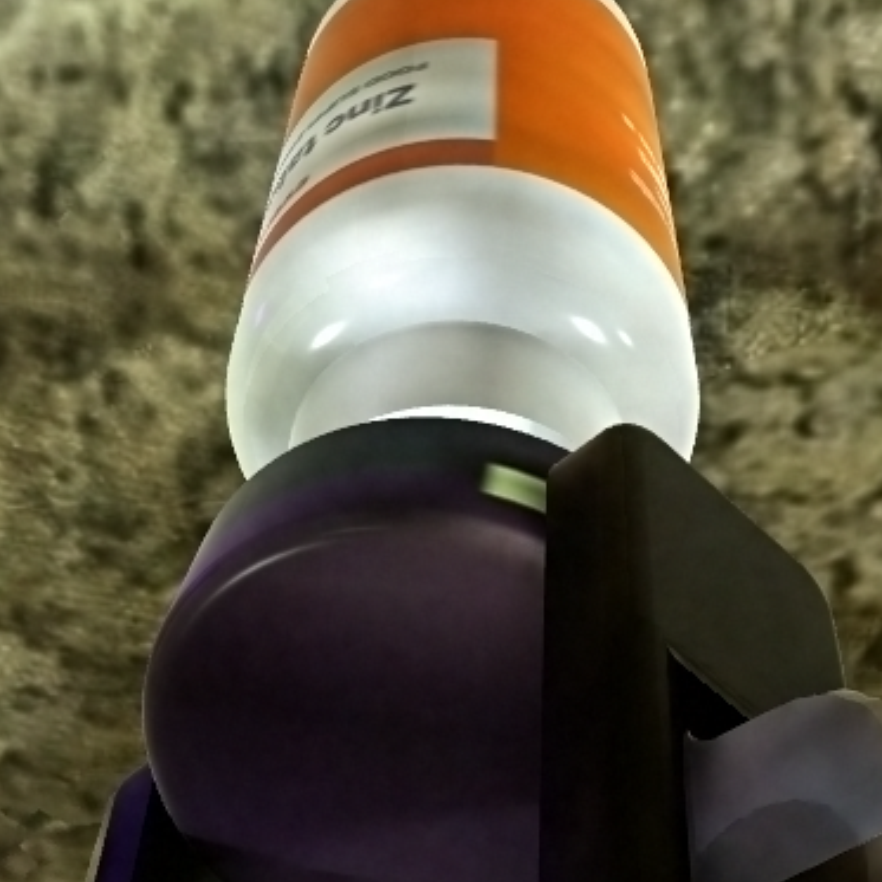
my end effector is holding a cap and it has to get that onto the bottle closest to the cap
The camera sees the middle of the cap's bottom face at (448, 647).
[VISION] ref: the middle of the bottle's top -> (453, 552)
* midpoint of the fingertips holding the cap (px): (448, 671)
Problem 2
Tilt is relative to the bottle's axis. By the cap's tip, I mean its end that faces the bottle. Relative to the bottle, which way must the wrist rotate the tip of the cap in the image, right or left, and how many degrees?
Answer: Left, 7 degrees
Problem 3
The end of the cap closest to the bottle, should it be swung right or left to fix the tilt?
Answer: It should be swung left.
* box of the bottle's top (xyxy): [276, 406, 635, 682]
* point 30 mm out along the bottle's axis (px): (442, 801)
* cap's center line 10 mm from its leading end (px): (427, 735)
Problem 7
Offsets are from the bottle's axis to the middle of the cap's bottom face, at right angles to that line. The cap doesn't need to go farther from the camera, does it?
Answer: Yes, it does.
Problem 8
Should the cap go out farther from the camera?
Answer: Yes
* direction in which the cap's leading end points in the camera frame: [0.18, -0.42, 0.89]
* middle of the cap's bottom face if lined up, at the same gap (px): (442, 798)
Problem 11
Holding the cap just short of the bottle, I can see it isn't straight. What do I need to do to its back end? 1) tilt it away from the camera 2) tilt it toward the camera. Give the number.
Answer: 1
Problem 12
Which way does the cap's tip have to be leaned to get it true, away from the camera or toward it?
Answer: Toward
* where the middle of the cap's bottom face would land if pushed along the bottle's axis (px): (458, 412)
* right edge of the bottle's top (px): (637, 561)
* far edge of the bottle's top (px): (447, 684)
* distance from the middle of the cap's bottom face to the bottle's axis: 16.3 mm
